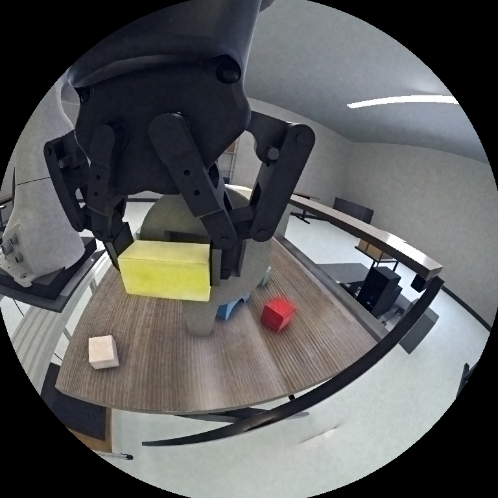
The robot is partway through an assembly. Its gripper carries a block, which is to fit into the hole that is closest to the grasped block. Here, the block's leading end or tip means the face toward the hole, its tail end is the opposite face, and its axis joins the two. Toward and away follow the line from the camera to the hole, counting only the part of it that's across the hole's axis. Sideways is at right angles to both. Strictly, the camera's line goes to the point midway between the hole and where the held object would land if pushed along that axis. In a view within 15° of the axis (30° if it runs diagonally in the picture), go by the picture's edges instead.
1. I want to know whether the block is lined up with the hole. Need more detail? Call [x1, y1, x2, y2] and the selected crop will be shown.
[70, 150, 290, 370]
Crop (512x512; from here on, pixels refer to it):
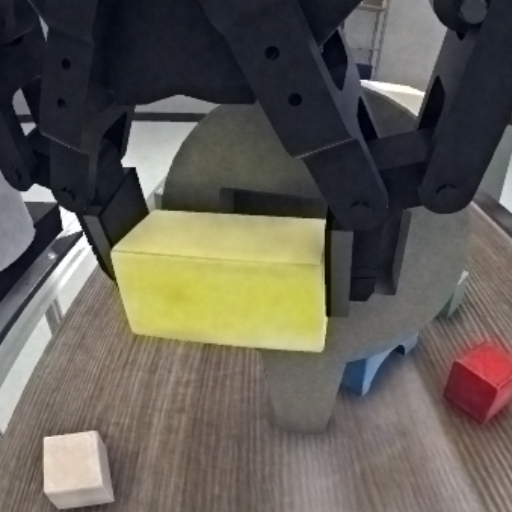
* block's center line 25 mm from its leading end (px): [220, 297]
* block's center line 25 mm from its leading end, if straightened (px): [220, 296]

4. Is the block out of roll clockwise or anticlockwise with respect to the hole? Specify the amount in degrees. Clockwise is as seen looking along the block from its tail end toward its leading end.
anticlockwise, 4 deg

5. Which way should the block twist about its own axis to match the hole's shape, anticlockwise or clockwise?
clockwise
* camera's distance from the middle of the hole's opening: 14.0 cm
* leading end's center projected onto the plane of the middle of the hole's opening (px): [246, 242]
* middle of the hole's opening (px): [310, 244]

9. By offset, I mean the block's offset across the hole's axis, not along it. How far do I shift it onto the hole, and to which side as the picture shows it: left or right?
21 mm to the right

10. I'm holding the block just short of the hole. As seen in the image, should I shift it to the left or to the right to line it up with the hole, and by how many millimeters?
To the right, 21 mm
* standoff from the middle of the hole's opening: 8 mm

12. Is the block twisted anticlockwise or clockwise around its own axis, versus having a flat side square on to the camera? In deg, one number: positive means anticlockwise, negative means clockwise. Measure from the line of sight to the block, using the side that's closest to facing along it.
28
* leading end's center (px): [241, 253]
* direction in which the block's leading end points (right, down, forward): [-0.13, -0.44, 0.89]
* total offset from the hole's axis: 22 mm
